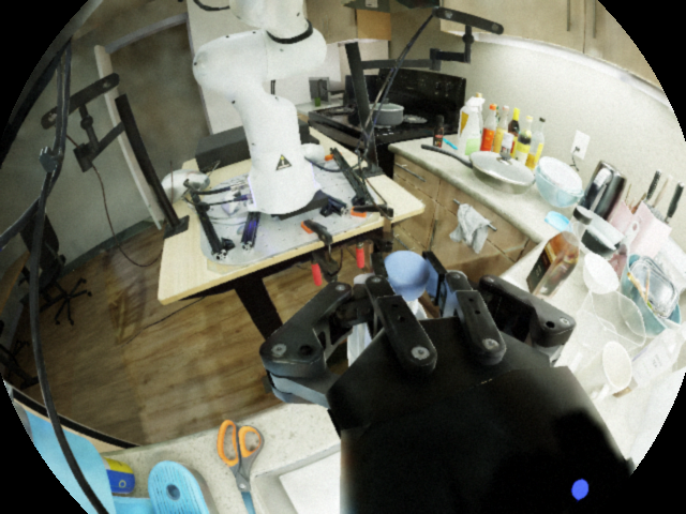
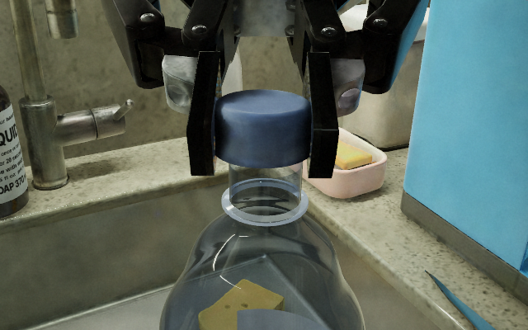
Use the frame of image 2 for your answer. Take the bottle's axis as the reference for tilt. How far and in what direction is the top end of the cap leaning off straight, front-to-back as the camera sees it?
4° away from the camera
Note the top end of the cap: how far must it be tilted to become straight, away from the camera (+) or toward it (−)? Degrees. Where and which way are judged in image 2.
-4°
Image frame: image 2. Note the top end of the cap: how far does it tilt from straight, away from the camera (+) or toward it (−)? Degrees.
4°
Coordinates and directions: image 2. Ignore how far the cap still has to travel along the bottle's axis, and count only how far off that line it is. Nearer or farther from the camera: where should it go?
farther
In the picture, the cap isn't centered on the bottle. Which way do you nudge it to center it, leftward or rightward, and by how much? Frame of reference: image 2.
Rightward, 1.2 mm
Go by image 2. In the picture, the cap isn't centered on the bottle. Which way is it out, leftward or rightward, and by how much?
Leftward, 1.2 mm
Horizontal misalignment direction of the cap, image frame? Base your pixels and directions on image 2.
left
